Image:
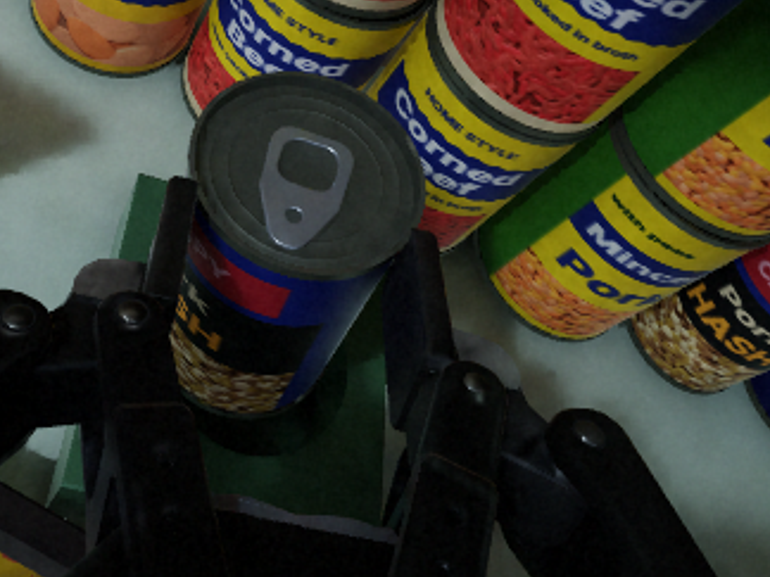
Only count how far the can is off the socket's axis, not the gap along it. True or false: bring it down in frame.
True
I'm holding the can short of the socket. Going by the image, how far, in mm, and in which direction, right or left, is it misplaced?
6 mm, left
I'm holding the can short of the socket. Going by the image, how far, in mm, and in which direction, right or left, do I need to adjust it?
6 mm, right
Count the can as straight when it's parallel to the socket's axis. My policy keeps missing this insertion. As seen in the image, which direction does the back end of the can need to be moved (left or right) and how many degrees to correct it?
Right, 6 degrees
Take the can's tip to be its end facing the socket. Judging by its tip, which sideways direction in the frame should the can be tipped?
Left
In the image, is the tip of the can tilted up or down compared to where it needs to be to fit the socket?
down
